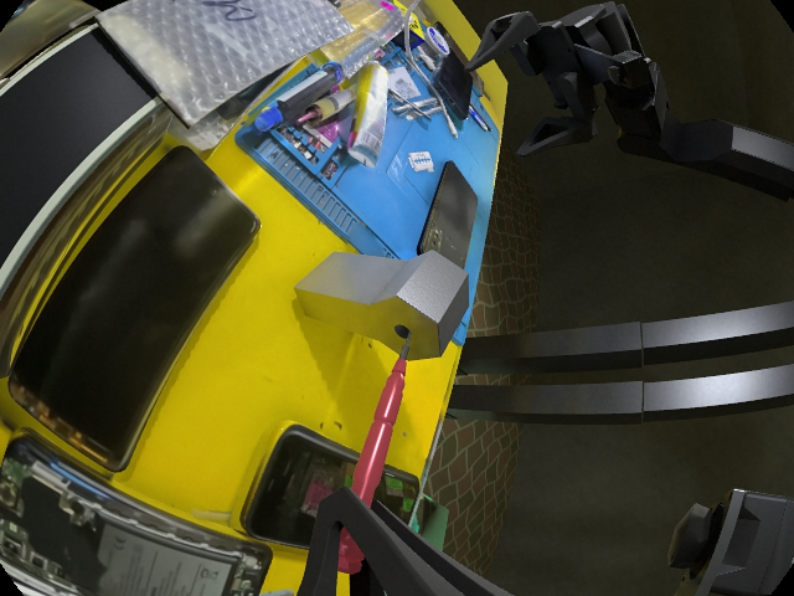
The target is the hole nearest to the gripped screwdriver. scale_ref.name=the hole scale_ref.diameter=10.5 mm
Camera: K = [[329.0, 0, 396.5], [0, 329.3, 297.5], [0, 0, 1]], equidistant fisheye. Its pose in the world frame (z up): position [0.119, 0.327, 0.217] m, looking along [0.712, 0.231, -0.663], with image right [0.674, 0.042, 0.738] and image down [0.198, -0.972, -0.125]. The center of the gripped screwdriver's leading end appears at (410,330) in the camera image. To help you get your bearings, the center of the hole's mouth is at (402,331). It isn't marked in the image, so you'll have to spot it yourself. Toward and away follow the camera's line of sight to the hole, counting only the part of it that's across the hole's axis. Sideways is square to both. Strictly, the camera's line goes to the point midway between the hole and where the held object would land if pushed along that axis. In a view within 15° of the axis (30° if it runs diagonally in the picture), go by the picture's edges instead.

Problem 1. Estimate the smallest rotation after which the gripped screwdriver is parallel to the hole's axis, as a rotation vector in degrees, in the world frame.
[8, -7, -11]
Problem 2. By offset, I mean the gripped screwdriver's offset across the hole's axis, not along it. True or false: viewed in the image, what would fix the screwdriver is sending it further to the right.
False
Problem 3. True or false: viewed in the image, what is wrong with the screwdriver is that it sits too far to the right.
True
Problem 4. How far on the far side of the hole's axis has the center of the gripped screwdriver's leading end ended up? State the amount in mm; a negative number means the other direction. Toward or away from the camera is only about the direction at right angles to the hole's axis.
-9
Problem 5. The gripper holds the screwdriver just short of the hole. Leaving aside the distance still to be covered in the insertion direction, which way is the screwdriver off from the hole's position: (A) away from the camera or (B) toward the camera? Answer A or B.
B
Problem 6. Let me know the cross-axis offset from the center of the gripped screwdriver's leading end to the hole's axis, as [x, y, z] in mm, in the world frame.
[1.9, -1.7, -8.8]
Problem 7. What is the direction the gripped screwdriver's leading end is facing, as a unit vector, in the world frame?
[0.50, 0.85, -0.17]
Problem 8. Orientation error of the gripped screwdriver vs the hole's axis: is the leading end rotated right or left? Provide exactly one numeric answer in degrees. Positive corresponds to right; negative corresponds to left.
-14
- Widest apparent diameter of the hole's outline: 19 px
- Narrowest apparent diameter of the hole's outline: 11 px
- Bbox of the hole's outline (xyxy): [394, 324, 411, 338]
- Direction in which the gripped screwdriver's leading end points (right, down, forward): [0.25, -0.70, 0.67]
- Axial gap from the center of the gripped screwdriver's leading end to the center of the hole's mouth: 3 mm
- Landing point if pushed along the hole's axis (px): (412,327)
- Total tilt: 15°
